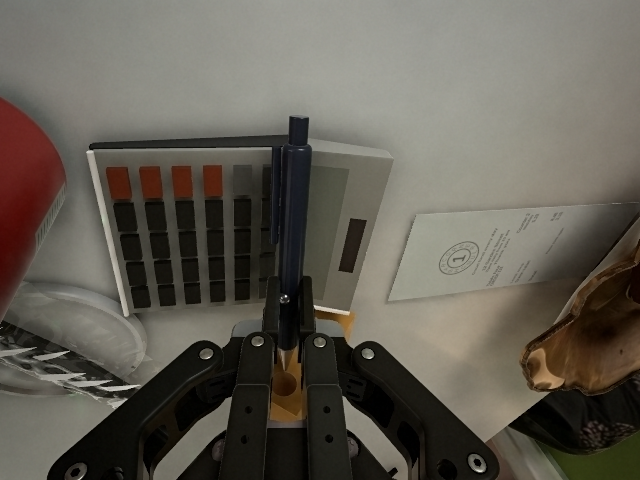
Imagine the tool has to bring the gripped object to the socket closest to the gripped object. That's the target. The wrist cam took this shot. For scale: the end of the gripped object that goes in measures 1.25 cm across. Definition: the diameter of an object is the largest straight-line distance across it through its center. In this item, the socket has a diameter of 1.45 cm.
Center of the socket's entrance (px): (283, 383)
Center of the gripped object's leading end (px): (285, 369)
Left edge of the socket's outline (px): (270, 382)
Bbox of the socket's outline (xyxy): [270, 372, 296, 396]
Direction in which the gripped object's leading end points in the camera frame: [-0.08, 0.89, 0.44]
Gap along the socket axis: 1.0 mm
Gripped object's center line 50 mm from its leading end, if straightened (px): (290, 311)
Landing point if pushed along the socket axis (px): (285, 370)

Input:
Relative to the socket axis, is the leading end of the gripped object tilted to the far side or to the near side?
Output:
Near side

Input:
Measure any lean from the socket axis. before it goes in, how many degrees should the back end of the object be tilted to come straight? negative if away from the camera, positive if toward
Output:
+11°

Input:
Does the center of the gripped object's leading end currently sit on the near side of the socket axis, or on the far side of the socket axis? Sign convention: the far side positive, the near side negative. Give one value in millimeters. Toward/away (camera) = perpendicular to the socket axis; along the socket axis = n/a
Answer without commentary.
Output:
+7.9
